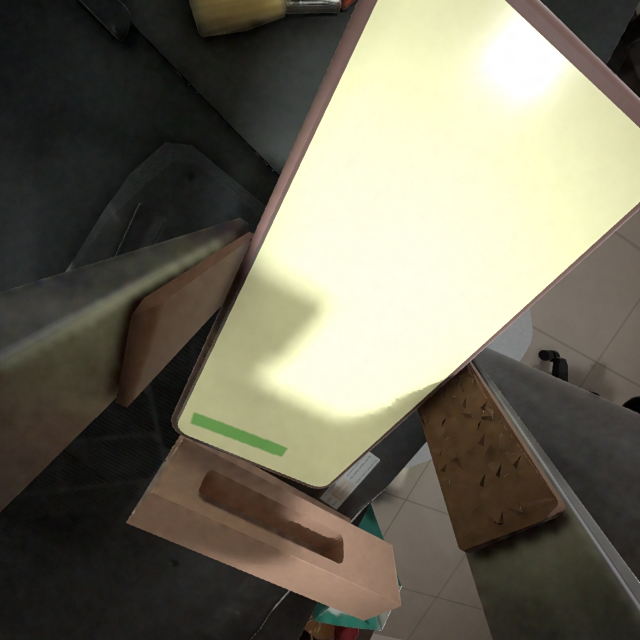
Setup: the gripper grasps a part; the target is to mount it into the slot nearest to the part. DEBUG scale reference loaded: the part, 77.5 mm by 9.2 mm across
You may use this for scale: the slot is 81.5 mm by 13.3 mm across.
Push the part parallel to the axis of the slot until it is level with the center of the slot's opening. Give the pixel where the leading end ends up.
[232, 474]
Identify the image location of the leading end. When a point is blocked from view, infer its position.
[251, 456]
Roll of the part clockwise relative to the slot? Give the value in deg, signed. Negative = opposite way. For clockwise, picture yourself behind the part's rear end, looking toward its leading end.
-1
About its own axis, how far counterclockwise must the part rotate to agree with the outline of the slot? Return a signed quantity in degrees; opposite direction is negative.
-1
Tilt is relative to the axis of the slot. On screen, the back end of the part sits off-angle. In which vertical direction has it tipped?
Up
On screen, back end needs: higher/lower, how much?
Lower, 5°
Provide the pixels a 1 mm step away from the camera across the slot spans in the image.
1.9
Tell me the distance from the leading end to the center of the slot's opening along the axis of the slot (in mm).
17.5
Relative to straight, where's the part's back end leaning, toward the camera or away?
It's leaning toward the camera.
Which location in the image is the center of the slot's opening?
[278, 518]
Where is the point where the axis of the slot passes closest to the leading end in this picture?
[299, 502]
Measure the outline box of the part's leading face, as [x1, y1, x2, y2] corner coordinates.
[176, 421, 316, 489]
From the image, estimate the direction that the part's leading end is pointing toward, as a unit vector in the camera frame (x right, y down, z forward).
[-0.50, 0.74, 0.45]
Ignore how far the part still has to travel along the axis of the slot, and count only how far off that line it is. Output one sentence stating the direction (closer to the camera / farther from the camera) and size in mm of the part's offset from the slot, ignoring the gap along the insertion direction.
The part is 9.1 mm closer to the camera.
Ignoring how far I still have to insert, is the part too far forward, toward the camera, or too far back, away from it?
It's too far forward.
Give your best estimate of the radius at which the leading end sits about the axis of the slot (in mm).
30.1
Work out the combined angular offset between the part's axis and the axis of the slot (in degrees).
8
